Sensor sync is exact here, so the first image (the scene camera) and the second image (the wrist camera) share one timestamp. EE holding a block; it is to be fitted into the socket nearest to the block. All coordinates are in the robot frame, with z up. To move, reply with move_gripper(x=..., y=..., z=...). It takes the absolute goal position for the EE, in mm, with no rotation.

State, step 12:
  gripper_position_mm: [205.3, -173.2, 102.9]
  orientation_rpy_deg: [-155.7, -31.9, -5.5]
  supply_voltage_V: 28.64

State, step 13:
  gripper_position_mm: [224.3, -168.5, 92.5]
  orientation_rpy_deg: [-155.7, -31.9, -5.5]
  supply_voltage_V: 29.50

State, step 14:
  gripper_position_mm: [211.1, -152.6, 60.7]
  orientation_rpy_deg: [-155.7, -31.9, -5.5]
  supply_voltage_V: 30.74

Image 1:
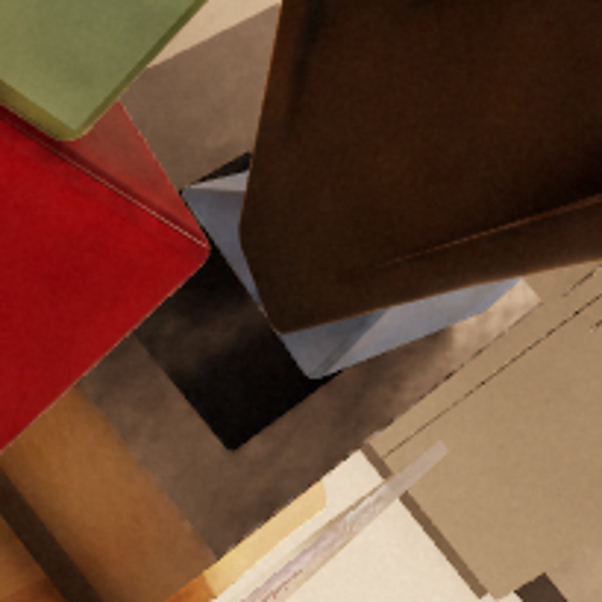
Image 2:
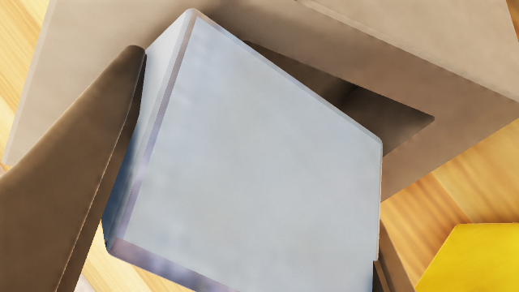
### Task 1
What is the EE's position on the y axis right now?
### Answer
-152.6
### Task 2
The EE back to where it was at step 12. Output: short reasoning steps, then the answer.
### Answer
Now at [211.1, -152.6, 60.7]
Move by [-5.8, -20.6, 42.2]
x: 211.1 - 5.8 = 205.3
y: -152.6 - 20.6 = -173.2
z: 60.7 + 42.2 = 102.9
Answer: move_gripper(x=205.3, y=-173.2, z=102.9)
